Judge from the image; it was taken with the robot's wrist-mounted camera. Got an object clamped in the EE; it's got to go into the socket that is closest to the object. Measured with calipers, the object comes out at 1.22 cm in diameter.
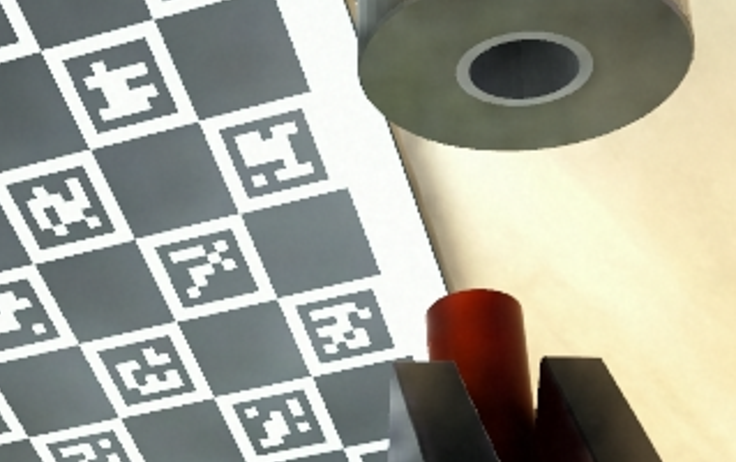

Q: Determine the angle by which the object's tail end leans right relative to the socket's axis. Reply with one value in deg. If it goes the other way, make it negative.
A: 2.5
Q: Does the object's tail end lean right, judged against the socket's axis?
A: Yes
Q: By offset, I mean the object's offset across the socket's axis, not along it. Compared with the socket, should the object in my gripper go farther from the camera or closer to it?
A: It should go closer to the camera.
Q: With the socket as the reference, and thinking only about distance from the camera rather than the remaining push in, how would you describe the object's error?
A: Further from the camera than the target
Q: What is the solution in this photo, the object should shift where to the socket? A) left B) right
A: B
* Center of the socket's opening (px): x=524, y=70
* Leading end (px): x=473, y=309
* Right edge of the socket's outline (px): x=580, y=66
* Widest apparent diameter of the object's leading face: 98 px
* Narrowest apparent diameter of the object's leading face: 45 px
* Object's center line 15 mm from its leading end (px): x=483, y=420
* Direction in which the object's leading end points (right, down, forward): [-0.03, -0.86, 0.50]
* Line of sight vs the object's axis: 62.8°
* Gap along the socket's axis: 29.5 mm
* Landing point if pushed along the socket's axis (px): x=463, y=107
